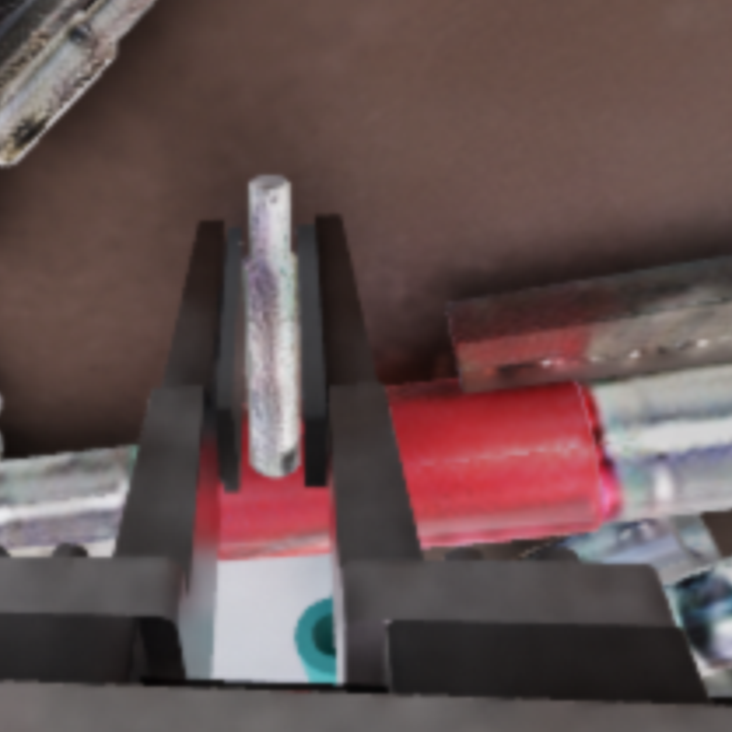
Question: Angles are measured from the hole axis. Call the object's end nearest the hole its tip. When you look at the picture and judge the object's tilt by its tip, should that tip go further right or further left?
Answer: The tip should go further right.

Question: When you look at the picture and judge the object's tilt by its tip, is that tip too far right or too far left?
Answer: The tip is too far left.

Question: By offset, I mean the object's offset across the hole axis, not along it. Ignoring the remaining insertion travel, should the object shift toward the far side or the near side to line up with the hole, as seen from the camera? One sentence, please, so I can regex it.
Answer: It should shift toward the near side.

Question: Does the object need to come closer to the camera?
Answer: Yes.

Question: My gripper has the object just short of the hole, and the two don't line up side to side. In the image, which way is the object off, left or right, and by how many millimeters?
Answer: Left, 1 mm

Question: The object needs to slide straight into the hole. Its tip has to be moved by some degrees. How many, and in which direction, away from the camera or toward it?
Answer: 9 degrees, away from the camera.

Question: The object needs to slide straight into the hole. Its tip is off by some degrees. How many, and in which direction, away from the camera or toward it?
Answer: 9 degrees, toward the camera.
